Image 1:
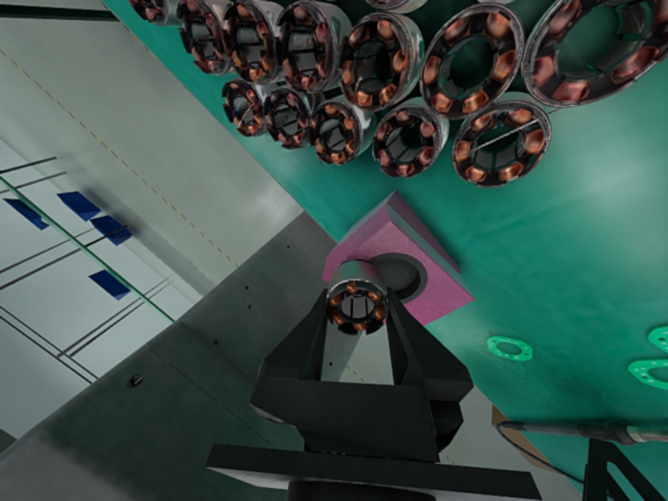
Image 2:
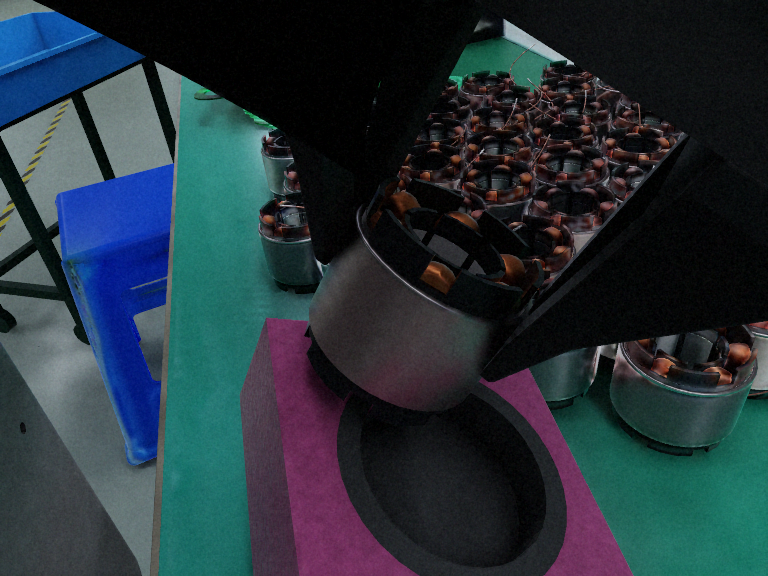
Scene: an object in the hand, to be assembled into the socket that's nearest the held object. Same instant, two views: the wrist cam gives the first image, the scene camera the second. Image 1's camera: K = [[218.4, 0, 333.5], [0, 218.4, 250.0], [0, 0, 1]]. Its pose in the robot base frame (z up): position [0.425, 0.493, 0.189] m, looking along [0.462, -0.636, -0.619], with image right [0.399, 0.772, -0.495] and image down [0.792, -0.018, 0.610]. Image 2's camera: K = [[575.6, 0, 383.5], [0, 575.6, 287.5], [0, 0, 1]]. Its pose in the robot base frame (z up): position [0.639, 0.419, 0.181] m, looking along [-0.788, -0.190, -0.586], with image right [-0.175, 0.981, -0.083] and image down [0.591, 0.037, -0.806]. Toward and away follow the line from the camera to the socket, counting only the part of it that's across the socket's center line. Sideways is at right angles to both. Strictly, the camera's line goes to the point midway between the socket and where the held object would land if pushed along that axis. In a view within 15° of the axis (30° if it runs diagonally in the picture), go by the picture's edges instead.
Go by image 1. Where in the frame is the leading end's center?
[356, 280]
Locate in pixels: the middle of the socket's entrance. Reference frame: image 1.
[391, 281]
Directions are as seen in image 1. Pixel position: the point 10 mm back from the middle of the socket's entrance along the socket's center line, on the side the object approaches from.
[392, 289]
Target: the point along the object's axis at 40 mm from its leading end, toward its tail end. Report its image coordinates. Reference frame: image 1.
[356, 311]
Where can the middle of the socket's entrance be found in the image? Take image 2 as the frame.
[455, 463]
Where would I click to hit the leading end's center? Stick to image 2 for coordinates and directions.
[380, 360]
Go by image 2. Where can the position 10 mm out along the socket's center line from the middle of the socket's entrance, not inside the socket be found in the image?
[474, 440]
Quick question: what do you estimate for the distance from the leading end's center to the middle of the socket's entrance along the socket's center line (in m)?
0.0067 m
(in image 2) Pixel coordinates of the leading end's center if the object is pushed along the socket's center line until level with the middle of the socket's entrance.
[371, 377]
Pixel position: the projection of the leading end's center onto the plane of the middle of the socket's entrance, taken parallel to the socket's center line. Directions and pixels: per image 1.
[356, 275]
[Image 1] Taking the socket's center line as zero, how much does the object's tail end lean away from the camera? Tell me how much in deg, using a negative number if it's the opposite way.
-9
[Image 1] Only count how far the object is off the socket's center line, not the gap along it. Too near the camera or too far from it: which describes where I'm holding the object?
Too near the camera.
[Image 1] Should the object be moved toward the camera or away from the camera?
away from the camera
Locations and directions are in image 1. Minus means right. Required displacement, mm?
-28.5 mm
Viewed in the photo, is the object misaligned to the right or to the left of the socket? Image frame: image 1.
Left
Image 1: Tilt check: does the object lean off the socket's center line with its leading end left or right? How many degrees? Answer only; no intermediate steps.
Left, 2 degrees
